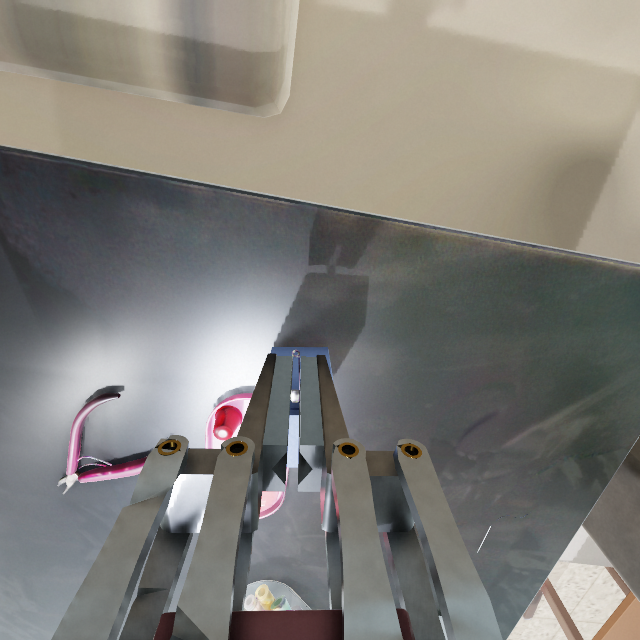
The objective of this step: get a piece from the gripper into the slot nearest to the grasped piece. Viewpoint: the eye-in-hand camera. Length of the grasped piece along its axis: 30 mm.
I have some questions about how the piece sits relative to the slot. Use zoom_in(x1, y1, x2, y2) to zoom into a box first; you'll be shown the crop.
zoom_in(240, 330, 340, 430)
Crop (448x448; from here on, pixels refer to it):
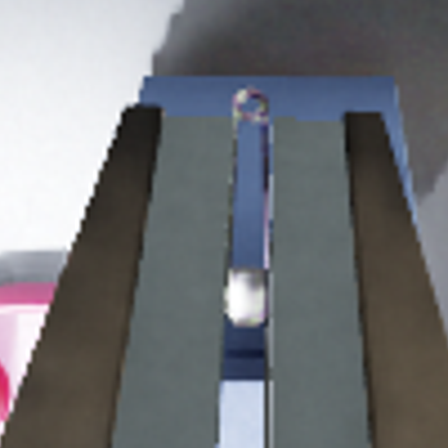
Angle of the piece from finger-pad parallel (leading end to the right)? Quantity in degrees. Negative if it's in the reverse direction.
1
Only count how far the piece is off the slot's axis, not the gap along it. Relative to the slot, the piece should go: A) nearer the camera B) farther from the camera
A
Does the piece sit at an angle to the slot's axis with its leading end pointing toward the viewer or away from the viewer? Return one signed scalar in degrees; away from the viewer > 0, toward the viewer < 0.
-2
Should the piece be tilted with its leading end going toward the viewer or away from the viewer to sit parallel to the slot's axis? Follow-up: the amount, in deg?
2 deg away
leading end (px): (246, 326)
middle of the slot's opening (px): (249, 353)
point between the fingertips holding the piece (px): (250, 205)
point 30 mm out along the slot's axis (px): (251, 117)
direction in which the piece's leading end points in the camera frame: [-0.04, 0.94, 0.35]
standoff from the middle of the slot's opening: 2.5 mm
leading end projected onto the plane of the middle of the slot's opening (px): (246, 344)
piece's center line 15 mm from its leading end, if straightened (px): (247, 211)
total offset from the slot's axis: 1.6 mm
